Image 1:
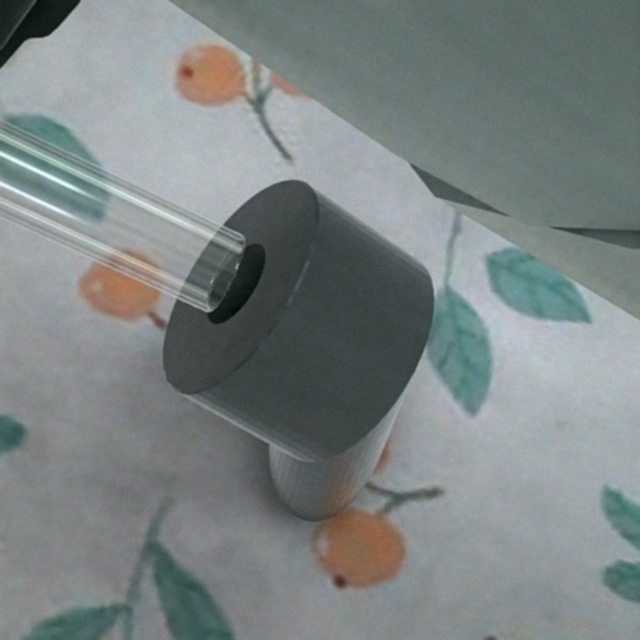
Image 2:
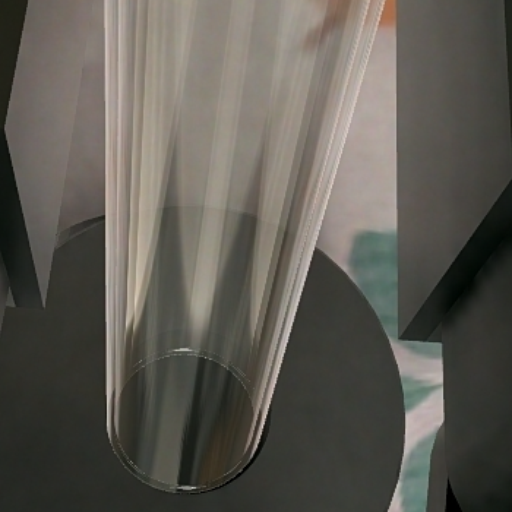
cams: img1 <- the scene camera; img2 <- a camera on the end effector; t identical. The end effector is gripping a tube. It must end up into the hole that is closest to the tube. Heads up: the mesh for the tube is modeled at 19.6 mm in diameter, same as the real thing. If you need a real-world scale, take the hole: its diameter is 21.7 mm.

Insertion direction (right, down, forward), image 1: [0.75, 0.47, 0.47]
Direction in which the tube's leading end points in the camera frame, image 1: [0.87, 0.40, 0.29]
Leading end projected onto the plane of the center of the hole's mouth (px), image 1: [240, 283]

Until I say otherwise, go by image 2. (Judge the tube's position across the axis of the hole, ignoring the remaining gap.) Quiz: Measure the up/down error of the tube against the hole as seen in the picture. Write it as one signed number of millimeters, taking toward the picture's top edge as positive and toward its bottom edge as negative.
-2.0 mm

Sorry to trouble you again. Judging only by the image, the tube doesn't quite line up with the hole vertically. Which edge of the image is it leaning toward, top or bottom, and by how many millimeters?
Bottom, 2.0 mm
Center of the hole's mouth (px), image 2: [189, 409]
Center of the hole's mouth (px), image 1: [235, 283]
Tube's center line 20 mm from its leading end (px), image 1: [148, 237]

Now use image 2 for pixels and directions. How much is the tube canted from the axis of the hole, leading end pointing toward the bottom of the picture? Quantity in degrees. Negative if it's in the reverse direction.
13

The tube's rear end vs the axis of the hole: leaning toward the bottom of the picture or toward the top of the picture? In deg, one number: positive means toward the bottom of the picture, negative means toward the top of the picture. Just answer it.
-13

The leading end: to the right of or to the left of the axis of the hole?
Left

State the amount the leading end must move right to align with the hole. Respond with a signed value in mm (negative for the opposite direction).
0.7
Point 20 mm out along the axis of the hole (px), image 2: [196, 377]

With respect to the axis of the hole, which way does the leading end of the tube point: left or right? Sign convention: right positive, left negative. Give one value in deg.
-1
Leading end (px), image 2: [184, 418]
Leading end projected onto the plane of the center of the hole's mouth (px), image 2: [183, 424]
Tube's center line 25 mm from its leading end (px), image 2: [197, 328]
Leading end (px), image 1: [225, 274]
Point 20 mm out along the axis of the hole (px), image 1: [167, 241]
